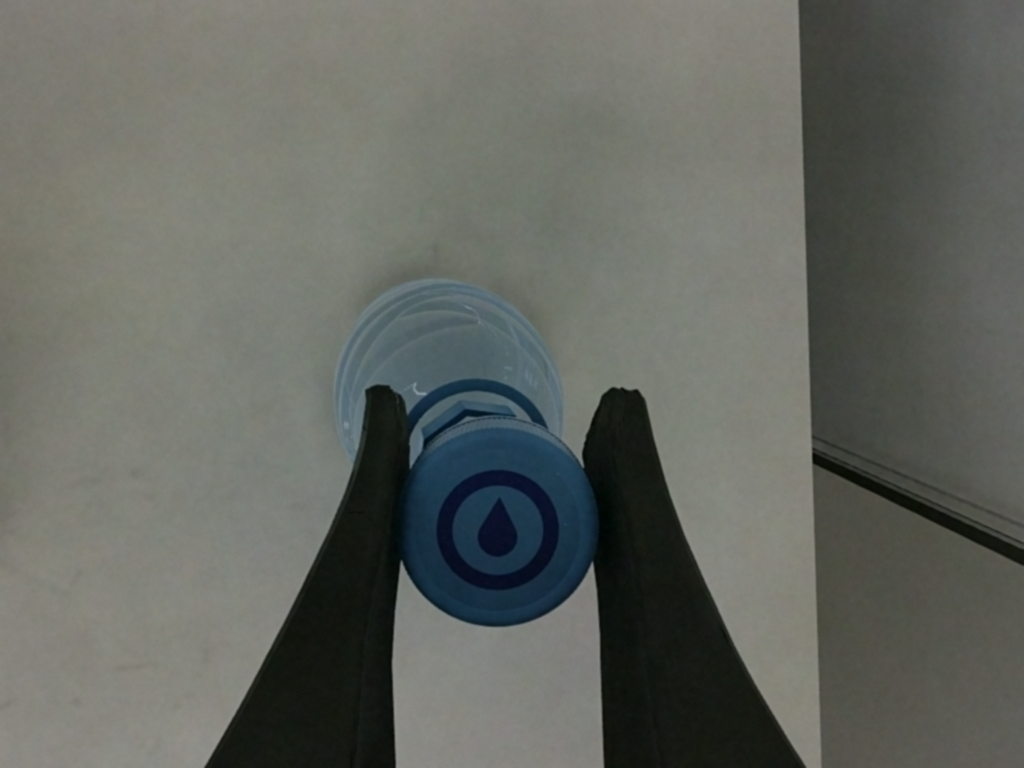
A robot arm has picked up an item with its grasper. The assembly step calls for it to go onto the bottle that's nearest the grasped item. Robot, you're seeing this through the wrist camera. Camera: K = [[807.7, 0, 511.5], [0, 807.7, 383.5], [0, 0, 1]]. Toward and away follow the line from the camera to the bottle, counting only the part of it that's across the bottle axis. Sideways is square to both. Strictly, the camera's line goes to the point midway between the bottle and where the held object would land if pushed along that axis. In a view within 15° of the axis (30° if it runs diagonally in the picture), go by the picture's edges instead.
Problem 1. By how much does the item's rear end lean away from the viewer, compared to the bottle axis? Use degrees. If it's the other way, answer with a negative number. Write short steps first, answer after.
If it were straight, the item would be seen about 20° from end-on
It's seen about 13° from end-on
Its rear end leans 20 - 13 = 7° toward the viewer, so its leading end points away from the viewer
So: -7

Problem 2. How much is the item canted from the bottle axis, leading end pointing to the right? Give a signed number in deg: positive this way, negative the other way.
5

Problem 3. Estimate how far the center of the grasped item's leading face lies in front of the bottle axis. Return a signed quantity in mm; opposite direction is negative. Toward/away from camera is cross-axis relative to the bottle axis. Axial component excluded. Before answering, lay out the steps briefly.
Leading end at [496, 509], bottle at [480, 471]
Gap along the axis ≈ 22.7 mm
Pushed straight on, it lands at [480, 473]
Its miss has a component of 1.2 px away from the viewer
Scale that way ≈ 5.0 px/mm
Offset = 1.2 / 5.0 = 0.2 mm
So: -0.2

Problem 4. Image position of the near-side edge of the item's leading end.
[458, 422]

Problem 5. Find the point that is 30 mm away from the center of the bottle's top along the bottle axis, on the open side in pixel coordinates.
[503, 522]

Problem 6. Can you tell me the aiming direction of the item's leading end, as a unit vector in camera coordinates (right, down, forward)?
[-0.03, -0.08, 1.00]

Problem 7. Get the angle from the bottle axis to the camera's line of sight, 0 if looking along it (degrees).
17

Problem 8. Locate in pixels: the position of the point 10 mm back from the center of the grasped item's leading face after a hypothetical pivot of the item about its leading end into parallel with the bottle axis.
[505, 529]

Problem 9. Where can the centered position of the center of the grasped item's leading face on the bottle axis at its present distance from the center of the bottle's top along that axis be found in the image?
[497, 507]
